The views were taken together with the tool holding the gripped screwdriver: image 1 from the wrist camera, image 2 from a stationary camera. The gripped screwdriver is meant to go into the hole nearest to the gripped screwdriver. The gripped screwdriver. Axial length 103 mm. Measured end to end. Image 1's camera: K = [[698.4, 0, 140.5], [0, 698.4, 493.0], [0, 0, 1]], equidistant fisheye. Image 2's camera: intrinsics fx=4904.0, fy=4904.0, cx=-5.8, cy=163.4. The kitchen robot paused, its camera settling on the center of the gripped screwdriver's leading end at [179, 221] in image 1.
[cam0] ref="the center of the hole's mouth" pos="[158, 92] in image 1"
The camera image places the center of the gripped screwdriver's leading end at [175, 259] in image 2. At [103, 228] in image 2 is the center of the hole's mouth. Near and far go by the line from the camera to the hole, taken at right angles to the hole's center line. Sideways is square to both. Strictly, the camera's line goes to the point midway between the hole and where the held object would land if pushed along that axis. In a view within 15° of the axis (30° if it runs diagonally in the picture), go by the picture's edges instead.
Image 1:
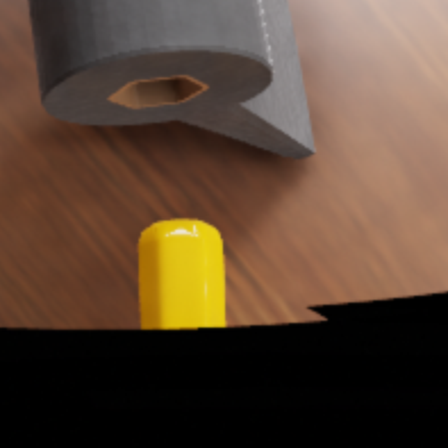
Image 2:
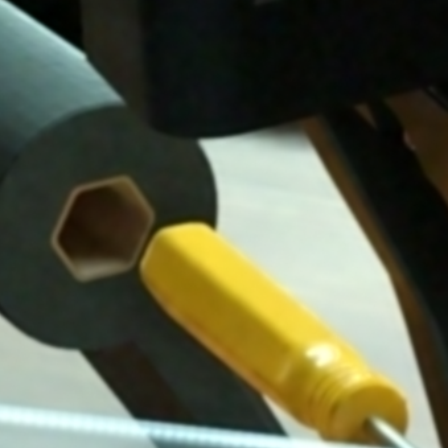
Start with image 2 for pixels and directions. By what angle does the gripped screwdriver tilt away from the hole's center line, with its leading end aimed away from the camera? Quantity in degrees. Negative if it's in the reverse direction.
6

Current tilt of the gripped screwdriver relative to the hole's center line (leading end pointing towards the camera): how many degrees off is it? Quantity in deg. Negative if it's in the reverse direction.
-6

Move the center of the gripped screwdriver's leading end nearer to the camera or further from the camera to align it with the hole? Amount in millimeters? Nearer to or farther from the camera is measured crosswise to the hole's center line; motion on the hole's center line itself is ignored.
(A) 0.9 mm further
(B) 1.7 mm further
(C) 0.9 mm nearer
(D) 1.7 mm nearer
B
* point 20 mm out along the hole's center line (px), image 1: [180, 244]
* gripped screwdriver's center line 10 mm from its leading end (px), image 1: [182, 303]
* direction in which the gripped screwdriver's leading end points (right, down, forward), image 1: [-0.03, -0.98, -0.20]
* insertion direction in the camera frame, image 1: [-0.13, -0.96, -0.25]
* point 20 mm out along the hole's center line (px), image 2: [186, 290]
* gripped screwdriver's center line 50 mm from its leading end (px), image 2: [361, 416]
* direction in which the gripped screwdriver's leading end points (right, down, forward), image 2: [-0.33, -0.29, 0.90]
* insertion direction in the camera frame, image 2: [-0.42, -0.32, 0.85]
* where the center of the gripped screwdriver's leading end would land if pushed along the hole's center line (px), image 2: [103, 206]
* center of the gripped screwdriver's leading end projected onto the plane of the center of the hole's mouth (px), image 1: [159, 86]

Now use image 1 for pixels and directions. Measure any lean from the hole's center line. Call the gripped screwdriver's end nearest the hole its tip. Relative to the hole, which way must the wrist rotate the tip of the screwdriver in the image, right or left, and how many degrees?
Left, 6 degrees

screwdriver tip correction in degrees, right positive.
-6
